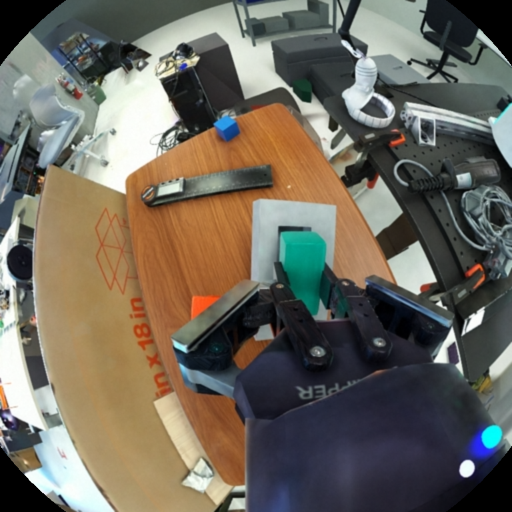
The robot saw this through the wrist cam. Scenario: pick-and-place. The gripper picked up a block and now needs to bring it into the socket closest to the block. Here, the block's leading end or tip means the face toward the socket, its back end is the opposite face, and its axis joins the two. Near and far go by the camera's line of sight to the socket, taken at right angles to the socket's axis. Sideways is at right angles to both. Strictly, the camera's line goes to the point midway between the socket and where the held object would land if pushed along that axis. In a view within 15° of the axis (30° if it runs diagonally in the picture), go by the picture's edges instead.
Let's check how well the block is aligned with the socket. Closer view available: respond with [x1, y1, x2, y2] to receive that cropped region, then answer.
[230, 170, 380, 320]
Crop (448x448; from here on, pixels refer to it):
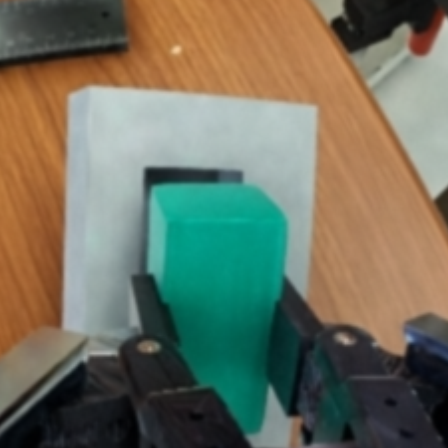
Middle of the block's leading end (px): (197, 287)
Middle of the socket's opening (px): (189, 275)
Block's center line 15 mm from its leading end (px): (207, 311)
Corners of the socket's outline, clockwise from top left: (142, 165), (243, 170), (230, 373), (133, 380)
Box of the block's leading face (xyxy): [142, 182, 256, 380]
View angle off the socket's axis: 25 deg
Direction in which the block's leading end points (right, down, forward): [-0.01, -0.37, 0.93]
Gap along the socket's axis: 12 mm
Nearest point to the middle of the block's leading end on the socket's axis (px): (207, 283)
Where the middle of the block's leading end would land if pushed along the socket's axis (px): (180, 279)
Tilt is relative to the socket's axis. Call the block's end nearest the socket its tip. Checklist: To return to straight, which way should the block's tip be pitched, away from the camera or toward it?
The tip should be pitched 6° toward the camera.
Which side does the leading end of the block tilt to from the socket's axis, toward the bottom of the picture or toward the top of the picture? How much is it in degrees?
17 deg up
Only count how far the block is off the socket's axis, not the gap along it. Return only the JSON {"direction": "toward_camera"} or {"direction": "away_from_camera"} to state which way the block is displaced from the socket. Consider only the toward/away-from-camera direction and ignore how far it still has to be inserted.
{"direction": "toward_camera"}
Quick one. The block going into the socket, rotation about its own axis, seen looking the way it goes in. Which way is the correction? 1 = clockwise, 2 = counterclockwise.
1
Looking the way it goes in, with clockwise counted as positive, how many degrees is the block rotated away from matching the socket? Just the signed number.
-4
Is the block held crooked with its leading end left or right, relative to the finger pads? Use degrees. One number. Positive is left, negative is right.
0
